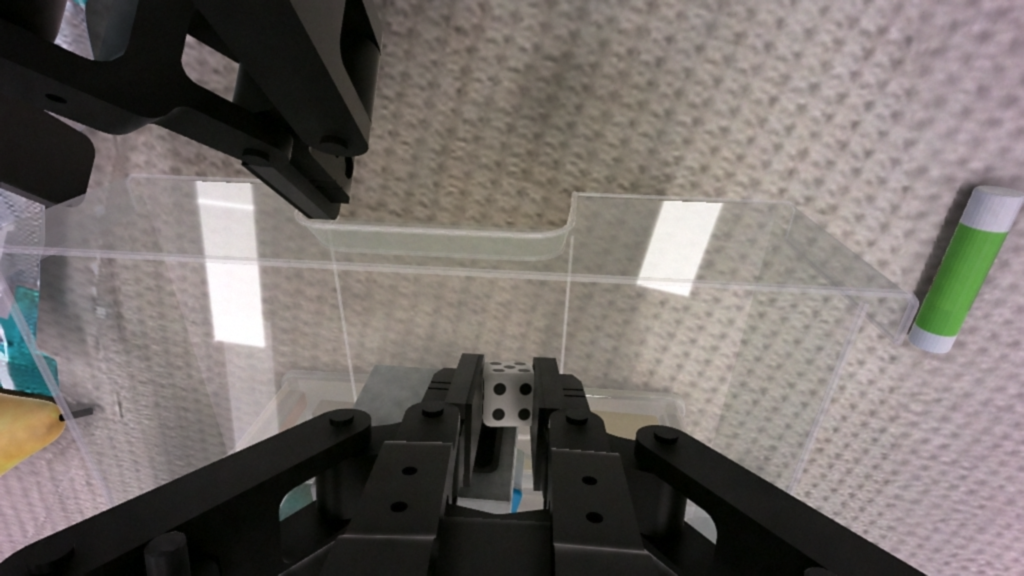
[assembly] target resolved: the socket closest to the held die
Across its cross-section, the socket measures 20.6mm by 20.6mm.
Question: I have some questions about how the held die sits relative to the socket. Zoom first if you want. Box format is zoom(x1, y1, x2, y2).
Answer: zoom(340, 300, 600, 560)
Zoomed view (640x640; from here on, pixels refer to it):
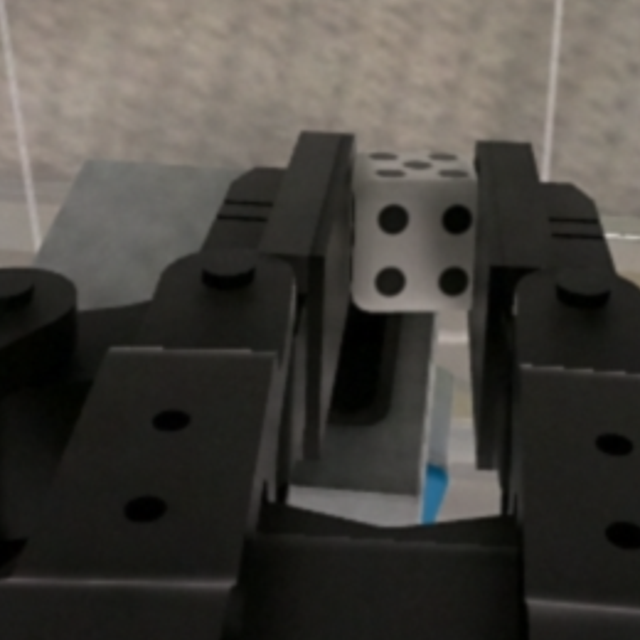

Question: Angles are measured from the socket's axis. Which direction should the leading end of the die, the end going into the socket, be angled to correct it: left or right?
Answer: right

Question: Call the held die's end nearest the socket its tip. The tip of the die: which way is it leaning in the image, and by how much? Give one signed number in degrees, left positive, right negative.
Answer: 2°

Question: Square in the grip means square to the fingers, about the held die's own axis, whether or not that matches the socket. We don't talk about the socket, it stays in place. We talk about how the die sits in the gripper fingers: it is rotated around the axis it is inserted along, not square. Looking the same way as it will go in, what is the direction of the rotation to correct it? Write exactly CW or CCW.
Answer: CW

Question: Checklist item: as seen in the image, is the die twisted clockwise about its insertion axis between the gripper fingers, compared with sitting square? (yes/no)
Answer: No

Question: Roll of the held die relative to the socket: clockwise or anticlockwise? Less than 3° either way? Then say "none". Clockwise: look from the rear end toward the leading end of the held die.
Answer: anticlockwise

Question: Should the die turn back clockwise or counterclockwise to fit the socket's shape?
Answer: clockwise

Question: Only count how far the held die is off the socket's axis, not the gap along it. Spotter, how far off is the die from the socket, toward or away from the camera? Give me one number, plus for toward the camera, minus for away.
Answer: -2.5 mm

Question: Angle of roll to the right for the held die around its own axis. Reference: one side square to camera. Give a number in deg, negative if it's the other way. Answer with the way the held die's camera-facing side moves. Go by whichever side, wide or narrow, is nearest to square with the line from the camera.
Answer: 9

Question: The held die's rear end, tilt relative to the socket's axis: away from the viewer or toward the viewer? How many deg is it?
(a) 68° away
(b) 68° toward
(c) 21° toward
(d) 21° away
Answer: d

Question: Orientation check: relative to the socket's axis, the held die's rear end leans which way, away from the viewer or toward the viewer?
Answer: away
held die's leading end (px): (410,291)
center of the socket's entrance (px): (298,342)
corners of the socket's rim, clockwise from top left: (232,278), (390,290), (373,414), (195,400)
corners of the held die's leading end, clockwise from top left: (342,268), (462,268), (485,315), (353,316)
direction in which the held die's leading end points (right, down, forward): [-0.05, 0.99, 0.12]
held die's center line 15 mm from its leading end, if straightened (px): (414,192)
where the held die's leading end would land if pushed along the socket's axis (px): (409,326)
